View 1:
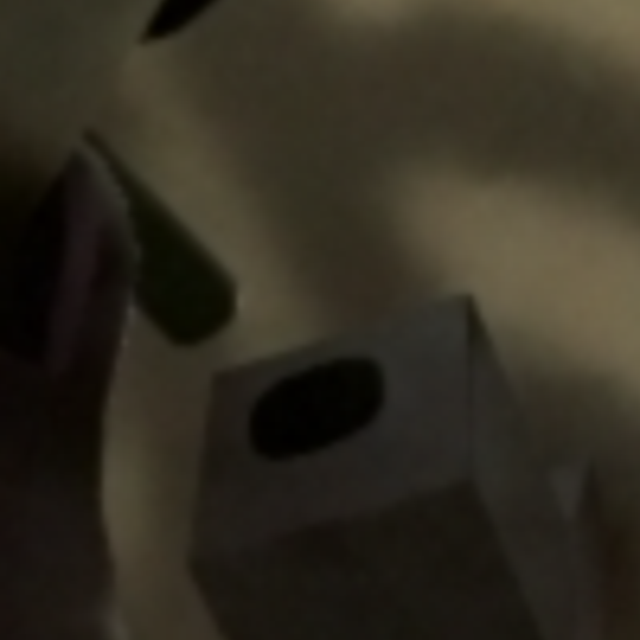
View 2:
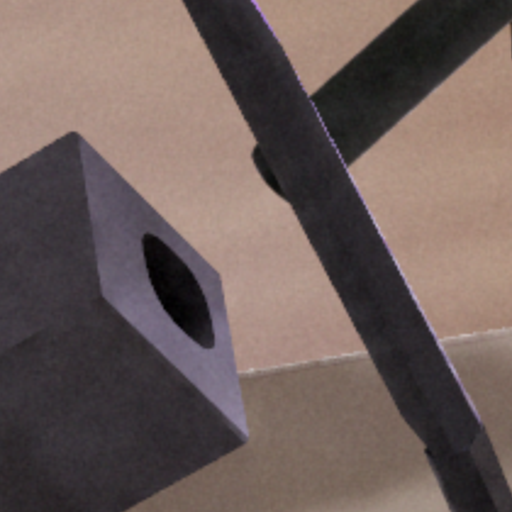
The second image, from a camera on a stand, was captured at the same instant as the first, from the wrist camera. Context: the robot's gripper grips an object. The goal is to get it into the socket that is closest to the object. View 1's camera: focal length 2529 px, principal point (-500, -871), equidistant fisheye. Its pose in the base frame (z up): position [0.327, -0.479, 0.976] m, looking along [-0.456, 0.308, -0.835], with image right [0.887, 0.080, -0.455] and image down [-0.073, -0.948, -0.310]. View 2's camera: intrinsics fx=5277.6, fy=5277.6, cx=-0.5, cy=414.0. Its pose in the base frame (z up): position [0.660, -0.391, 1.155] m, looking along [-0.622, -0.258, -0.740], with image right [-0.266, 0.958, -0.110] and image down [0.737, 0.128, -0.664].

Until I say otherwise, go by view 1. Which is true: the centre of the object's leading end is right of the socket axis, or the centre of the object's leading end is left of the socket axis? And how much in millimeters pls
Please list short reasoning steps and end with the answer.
Leading end at (211, 320), socket at (317, 406)
Gap along the axis ≈ 14.4 mm
Pushed straight in, it lands at (268, 438)
Its miss has a component of 57.3 px left
Scale that way ≈ 11.31 px/mm
Offset = 57.3 / 11.31 = 5.1 mm
Final answer: 5.1 mm left
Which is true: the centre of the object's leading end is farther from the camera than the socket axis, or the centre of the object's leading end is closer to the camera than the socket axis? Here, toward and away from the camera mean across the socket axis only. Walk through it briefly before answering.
View 1: leading end at (211, 320), socket at (317, 406)
View 2: leading end at (271, 184), socket at (178, 291)
Let g be the gap along the axis, d the offset away from view 1's camera, and s the offset to the right in view 1
s ≈ -5.1 mm
In view 1 it looks 11.2 mm out along the axis: 0.83 g + 0.56 d + 0.01 s = 11.2
In view 2 it looks -5.0 mm across the axis (down is positive): 0.53 d + 0.85 s = -5.0
Solving: g = 14.4 mm, d = -1.3 mm
Final answer: Closer
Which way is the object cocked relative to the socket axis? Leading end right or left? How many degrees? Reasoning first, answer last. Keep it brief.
Leading end at (211, 320)
10 mm back along its center line: (143, 248)
If it were straight, that would be at (169, 233)
The difference has a component of 30.0 px left
At about 11.78 px/mm, that's 30.0 / 11.78 = 2.5 mm
Its rear end leans asin(2.5 / 10) = 14° that way, so its leading end points right
Final answer: 14 deg right
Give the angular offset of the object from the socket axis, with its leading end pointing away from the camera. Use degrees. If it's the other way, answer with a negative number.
-1
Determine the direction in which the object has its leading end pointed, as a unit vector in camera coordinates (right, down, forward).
[0.66, 0.75, -0.03]
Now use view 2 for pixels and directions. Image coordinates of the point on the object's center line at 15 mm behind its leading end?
(375, 90)
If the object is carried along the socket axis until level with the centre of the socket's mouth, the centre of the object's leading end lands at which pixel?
(159, 248)
